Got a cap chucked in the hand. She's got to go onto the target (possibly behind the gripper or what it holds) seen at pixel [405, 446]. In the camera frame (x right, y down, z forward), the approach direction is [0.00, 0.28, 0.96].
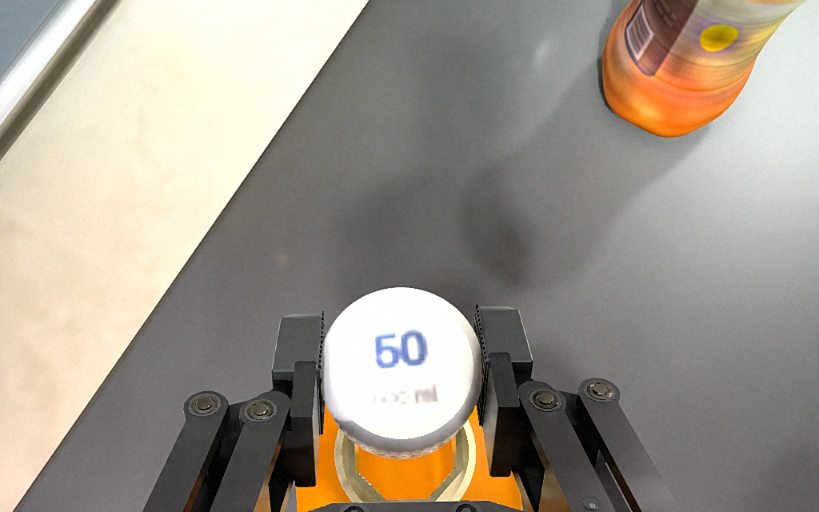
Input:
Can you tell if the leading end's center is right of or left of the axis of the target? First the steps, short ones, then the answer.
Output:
Leading end at (400, 381), target at (405, 446)
Gap along the axis ≈ 5.6 mm
Pushed straight on, it lands at (400, 385)
Its miss has a component of 5.0 px left
Scale that way ≈ 4.58 px/mm
Offset = 5.0 / 4.58 = 1.1 mm
Final answer: Left
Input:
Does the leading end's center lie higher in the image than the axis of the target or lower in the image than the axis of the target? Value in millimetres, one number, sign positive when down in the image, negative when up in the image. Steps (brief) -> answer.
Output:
Leading end at (400, 381), target at (405, 446)
Gap along the axis ≈ 5.6 mm
Pushed straight on, it lands at (400, 385)
Its miss has a component of 61.6 px up in the image
Scale that way ≈ 4.64 px/mm
Offset = 61.6 / 4.64 = 13.3 mm
Final answer: -13.3
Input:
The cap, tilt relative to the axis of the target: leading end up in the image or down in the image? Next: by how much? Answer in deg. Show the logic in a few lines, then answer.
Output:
Leading end at (400, 381)
20 mm back along its center line: (401, 366)
If it were straight, that would be at (399, 367)
The difference has a component of 0.9 px up in the image
At about 5.2 px/mm, that's 0.9 / 5.2 = 0.2 mm
Its tail end leans asin(0.2 / 20) = 1° that way, so its leading end points down in the image
Final answer: Down, 1°
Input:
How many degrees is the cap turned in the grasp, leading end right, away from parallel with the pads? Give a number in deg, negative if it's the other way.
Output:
+1
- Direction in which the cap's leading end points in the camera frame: [-0.02, 0.29, 0.96]
